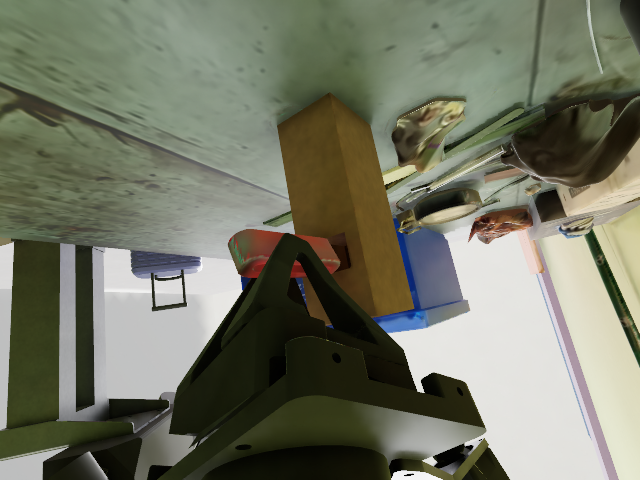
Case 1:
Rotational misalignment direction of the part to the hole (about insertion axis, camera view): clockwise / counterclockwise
counterclockwise
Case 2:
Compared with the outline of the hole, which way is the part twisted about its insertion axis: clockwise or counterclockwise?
It's twisted counterclockwise.
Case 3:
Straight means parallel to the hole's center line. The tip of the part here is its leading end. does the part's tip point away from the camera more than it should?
no
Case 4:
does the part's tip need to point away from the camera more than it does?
yes
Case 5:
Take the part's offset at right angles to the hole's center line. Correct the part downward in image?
No
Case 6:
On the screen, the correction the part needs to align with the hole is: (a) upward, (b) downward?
(a) upward
